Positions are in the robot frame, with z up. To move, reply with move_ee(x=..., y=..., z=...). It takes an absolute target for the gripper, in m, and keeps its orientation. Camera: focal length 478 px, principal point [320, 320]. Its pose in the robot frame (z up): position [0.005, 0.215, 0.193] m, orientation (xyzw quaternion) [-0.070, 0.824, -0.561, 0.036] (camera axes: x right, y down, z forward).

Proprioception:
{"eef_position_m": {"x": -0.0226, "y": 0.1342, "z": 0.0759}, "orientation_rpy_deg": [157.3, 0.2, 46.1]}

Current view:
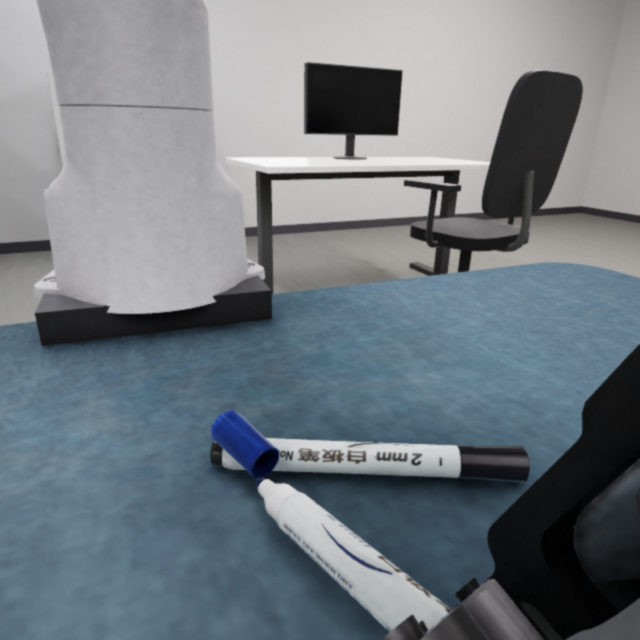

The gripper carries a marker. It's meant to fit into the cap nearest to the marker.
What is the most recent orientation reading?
[157.3, 0.2, 46.1]
